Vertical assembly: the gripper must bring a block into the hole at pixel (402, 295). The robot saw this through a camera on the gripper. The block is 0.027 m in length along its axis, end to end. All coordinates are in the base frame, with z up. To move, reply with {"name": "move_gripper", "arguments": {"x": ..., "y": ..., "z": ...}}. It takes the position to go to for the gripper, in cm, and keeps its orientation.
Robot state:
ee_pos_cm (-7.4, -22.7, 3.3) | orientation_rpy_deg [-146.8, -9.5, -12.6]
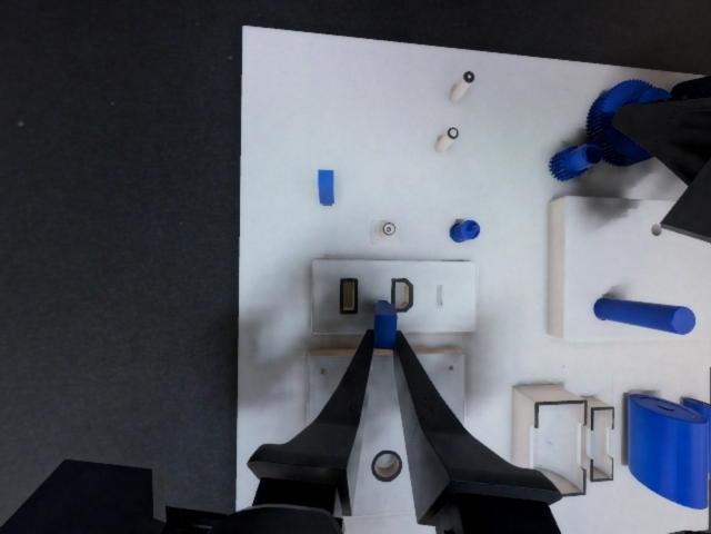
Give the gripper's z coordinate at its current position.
3.3 cm

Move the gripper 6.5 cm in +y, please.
{"name": "move_gripper", "arguments": {"x": -7.4, "y": -16.2, "z": 3.3}}
